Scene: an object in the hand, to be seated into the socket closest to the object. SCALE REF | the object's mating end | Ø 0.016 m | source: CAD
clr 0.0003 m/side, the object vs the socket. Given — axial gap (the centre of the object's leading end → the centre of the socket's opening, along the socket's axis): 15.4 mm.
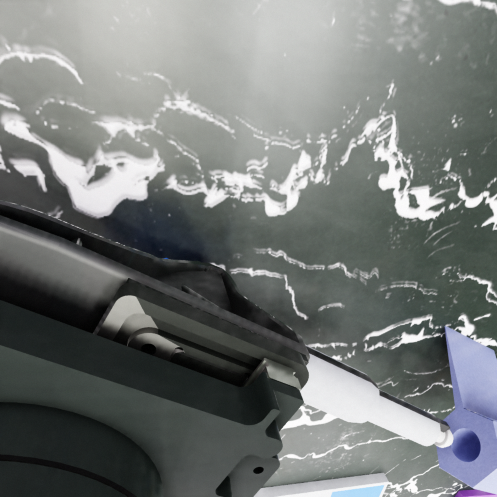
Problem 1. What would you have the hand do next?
Tilt the object's back end 5° toward the bottom of the picture and 8° nearer to the camera, pivoting on its leading end. Then guide it straight in.
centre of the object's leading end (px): (447, 438)
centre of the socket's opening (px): (465, 444)
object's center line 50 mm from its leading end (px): (373, 405)
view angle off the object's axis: 42°
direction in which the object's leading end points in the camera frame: [0.85, 0.45, 0.28]
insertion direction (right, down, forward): [0.82, 0.39, 0.42]
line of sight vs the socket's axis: 32°
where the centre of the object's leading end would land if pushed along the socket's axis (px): (465, 444)
